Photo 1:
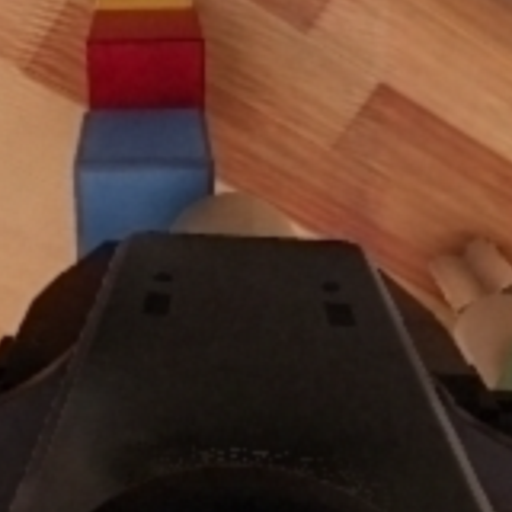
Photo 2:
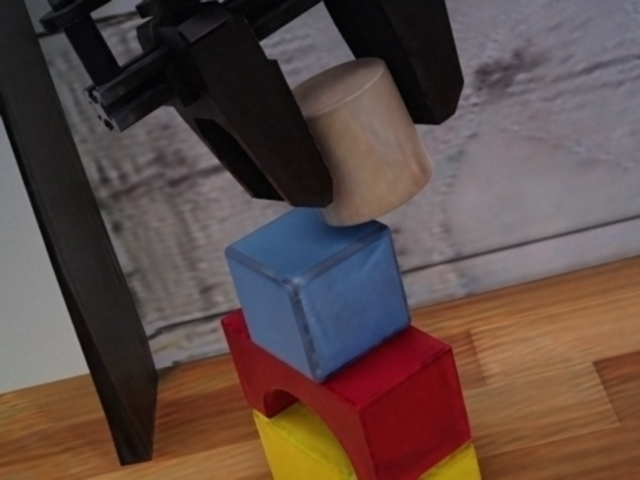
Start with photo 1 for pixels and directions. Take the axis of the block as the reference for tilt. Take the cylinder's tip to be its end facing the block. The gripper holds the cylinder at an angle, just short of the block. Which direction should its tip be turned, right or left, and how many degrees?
Left, 5 degrees
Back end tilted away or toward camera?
toward
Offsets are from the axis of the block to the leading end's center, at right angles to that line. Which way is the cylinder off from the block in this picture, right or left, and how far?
Right, 17.9 mm
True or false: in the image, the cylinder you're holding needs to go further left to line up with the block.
True
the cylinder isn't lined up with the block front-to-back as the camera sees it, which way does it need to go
forward, toward the camera
